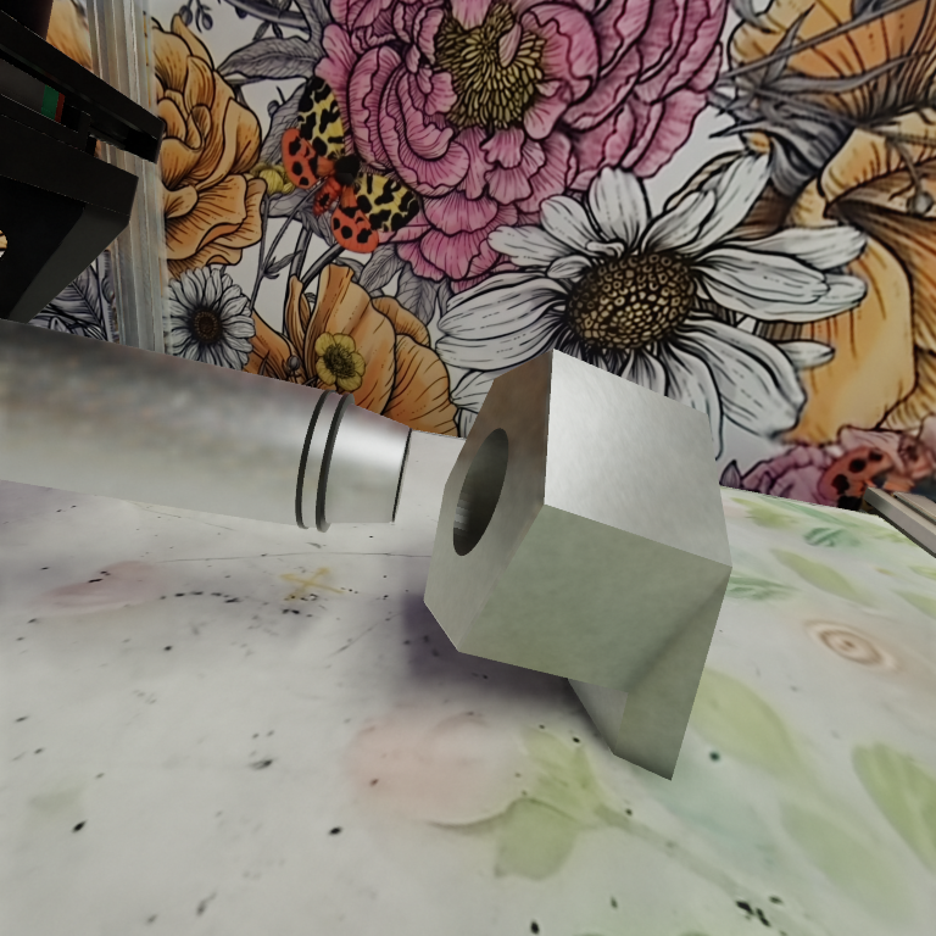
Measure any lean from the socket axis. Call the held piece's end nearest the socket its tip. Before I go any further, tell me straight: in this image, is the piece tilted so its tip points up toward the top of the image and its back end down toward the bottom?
Yes
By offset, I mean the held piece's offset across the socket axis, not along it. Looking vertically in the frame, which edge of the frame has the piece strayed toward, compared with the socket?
The bottom edge
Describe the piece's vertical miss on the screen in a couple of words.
Too far down
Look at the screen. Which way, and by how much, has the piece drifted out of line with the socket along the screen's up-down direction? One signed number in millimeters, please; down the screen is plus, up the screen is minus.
+2.1 mm
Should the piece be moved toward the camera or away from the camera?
away from the camera
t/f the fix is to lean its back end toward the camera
true
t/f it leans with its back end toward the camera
false
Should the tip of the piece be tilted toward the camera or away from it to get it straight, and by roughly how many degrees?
Away from the camera, 9°
